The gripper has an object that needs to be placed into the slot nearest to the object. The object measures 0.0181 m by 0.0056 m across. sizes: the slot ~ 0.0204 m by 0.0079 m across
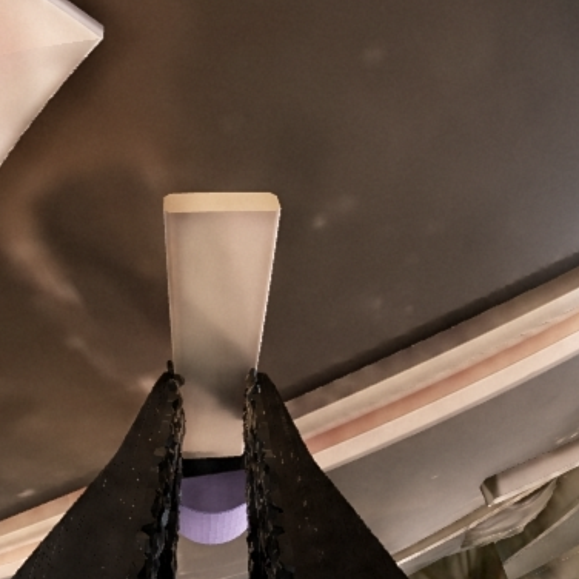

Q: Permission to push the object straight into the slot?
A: No. Twist the object 6 deg anticlockwise, as seen from its back end. Then guide it straight in.
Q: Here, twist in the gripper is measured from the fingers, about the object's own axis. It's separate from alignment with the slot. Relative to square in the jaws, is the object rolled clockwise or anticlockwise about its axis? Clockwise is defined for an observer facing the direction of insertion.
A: Anticlockwise
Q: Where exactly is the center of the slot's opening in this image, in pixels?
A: (212, 461)
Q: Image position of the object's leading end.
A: (211, 448)
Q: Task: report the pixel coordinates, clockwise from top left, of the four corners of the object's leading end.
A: (179, 441), (241, 438), (243, 455), (180, 458)
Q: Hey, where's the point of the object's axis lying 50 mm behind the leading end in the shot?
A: (216, 331)
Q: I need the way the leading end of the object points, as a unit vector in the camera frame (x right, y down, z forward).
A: [-0.03, 0.58, 0.82]
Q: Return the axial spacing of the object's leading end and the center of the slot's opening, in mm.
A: 8 mm
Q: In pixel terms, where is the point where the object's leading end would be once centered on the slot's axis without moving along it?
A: (212, 449)
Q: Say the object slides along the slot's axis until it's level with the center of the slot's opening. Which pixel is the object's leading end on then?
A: (211, 460)
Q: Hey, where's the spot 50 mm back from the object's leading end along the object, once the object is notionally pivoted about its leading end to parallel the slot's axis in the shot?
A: (215, 330)
